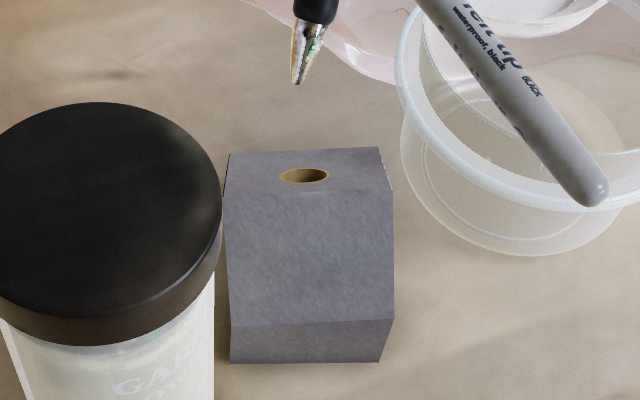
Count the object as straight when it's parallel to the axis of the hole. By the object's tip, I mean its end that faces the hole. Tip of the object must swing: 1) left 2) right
2
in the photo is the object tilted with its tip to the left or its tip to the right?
left
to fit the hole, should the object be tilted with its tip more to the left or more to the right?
right
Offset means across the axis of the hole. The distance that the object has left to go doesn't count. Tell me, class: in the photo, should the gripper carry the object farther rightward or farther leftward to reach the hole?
It should carry it farther rightward.
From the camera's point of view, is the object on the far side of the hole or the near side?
The far side
